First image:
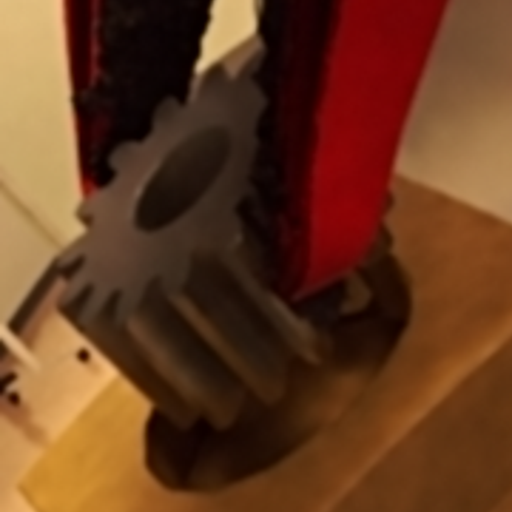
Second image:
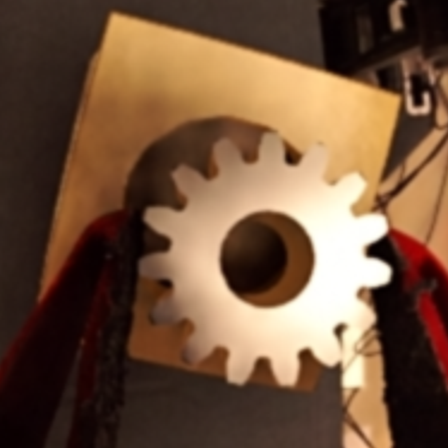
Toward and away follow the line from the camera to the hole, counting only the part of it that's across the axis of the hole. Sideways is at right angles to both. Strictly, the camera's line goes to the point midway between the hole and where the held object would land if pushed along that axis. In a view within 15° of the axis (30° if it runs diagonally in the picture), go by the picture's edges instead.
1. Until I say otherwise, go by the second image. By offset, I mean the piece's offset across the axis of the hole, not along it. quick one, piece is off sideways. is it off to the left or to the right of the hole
to the right

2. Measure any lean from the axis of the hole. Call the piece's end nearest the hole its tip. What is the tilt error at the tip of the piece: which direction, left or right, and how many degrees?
Right, 3°

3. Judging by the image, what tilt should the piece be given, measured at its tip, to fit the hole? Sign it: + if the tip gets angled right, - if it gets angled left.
-3°

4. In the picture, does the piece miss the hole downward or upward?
It misses downward in the picture.

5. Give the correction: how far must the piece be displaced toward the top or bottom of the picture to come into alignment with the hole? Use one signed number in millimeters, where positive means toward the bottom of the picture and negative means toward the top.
-7.0 mm

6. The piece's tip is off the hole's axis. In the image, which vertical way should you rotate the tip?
Up

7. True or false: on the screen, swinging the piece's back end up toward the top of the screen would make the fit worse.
True
